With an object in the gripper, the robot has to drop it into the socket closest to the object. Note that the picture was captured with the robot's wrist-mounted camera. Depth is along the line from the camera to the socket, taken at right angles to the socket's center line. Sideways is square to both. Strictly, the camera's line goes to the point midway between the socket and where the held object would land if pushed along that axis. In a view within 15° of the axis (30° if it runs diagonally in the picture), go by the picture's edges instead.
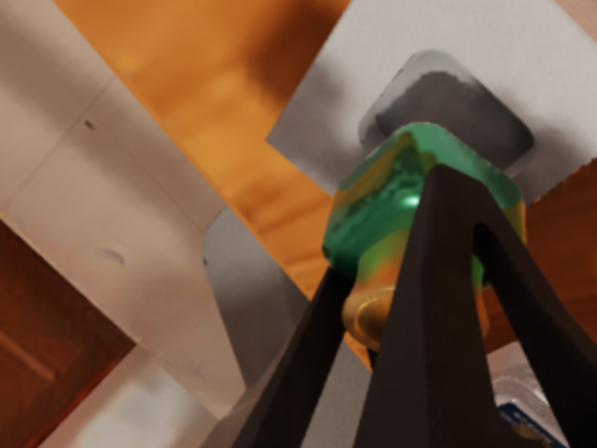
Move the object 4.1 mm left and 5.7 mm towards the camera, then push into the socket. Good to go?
Not yet. Swing the object's rear end 18° left and 3° towards the camera, pivoting on its leading end. Twist it 6° counterclockwise, as seen from its rear end. Then make that move, and slide it straight in.

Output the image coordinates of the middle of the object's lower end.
(427, 192)

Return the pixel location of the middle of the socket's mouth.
(441, 142)

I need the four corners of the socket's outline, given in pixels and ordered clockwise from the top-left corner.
(428, 33), (550, 147), (451, 228), (347, 137)

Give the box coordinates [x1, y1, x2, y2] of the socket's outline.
[347, 33, 550, 228]

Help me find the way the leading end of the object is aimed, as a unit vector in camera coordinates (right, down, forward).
[0.10, -0.78, 0.62]

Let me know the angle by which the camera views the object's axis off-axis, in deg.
46°

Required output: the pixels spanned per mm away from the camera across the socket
3.1

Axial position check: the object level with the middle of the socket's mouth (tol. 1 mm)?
no

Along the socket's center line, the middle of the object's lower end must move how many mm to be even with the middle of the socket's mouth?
14.5 mm

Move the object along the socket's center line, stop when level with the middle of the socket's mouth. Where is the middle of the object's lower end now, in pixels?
(444, 164)
